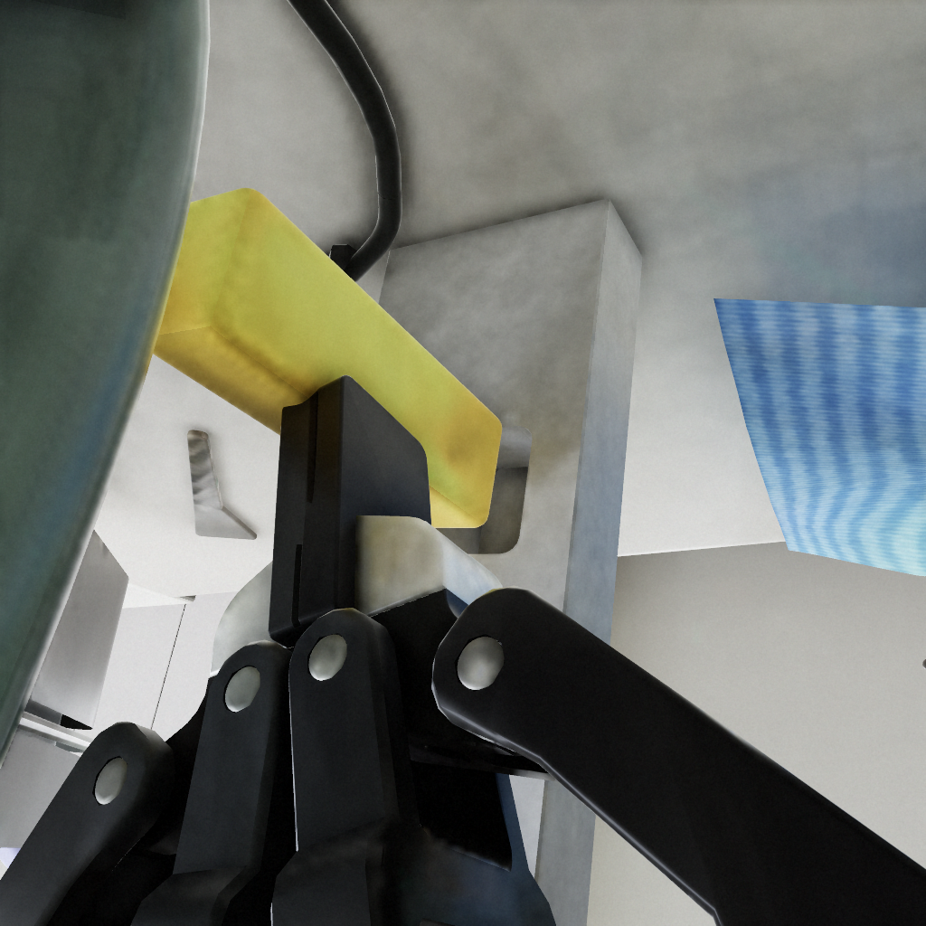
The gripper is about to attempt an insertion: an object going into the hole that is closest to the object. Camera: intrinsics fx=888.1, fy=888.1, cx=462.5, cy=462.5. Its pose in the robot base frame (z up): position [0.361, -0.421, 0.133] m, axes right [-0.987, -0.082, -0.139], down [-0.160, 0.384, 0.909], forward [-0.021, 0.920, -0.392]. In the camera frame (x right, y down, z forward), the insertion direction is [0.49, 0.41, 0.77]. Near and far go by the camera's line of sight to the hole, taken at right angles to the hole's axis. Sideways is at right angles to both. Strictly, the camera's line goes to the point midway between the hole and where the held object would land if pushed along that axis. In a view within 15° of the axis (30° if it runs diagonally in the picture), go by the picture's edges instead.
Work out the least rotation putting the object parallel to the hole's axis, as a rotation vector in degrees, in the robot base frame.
[1, 1, 0]
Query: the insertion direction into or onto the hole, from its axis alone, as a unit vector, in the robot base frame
[-0.56, 0.83, 0.00]
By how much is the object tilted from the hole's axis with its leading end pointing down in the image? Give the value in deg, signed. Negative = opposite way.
-1
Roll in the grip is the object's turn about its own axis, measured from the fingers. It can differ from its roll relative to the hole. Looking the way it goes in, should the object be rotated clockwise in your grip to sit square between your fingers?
No
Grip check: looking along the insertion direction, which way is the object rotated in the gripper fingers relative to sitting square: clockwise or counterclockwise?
Clockwise
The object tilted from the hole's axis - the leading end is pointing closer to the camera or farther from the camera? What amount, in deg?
farther, 1°
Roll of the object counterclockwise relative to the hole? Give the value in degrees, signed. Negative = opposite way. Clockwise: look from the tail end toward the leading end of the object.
-1
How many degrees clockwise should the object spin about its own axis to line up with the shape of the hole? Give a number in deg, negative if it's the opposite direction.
-1
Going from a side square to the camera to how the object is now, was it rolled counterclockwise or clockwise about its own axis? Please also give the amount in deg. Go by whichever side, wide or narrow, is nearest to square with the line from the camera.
counterclockwise, 35°
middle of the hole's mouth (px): (480, 489)
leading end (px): (465, 476)
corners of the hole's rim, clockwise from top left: (448, 433), (534, 423), (517, 553), (427, 555)
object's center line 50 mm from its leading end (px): (304, 350)
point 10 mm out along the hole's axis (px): (456, 469)
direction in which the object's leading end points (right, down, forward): [0.49, 0.39, 0.78]
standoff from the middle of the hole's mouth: 6 mm
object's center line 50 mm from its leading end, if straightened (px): (304, 345)
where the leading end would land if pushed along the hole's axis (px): (480, 489)
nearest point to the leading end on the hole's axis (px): (465, 477)
